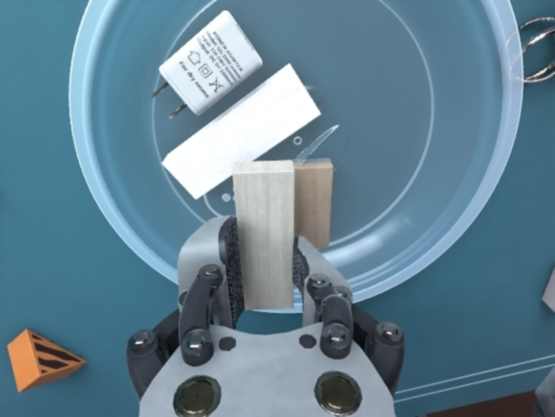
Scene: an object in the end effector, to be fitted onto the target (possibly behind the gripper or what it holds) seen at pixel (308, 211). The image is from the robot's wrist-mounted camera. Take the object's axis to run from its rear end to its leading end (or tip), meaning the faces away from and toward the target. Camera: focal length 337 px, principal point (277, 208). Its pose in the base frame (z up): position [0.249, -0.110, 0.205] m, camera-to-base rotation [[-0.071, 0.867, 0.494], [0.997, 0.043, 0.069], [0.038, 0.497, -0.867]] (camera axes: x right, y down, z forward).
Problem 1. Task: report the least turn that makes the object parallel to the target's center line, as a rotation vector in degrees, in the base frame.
[0, 1, 0]
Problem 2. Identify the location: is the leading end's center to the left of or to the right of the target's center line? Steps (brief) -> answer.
Leading end at (266, 234), target at (308, 211)
Gap along the axis ≈ 21.2 mm
Pushed straight on, it lands at (266, 215)
Its miss has a component of 42.2 px to the left
Scale that way ≈ 1.58 px/mm
Offset = 42.2 / 1.58 = 26.7 mm
Answer: Left
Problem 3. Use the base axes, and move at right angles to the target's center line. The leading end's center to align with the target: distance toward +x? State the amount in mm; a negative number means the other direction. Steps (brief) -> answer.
Move to the right ≈ 26.7 mm, along [-0.19, 0.98, 0.00]
Move away from the viewer ≈ 1.0 mm, along [0.98, 0.19, 0.00]
x: 26.7 × -0.19 + 1.0 × 0.98 = -4.1 mm
Answer: -4.1
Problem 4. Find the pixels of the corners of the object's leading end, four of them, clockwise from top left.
(234, 161), (292, 159), (292, 291), (245, 293)
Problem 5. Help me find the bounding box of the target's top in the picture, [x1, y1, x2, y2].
[283, 166, 334, 250]
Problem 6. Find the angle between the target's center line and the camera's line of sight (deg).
31 degrees
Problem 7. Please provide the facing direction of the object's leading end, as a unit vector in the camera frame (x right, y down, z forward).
[-0.03, -0.49, 0.87]
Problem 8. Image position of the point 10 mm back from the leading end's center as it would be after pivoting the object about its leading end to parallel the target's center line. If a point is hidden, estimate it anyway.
(266, 244)
